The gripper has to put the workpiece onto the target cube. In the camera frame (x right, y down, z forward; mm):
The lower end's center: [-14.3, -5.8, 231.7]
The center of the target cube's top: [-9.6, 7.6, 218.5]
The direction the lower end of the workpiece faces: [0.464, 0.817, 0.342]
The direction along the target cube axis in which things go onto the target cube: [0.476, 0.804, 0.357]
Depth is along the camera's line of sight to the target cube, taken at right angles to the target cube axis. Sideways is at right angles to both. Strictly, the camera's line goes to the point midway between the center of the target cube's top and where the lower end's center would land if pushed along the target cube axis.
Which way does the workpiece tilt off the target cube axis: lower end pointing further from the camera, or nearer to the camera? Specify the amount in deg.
Nearer, 1°

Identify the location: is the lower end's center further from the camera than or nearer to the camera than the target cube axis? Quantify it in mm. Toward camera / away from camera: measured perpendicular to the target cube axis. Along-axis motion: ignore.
Further, 17 mm

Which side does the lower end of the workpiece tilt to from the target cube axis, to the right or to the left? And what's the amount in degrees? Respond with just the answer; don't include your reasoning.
Left, 1°
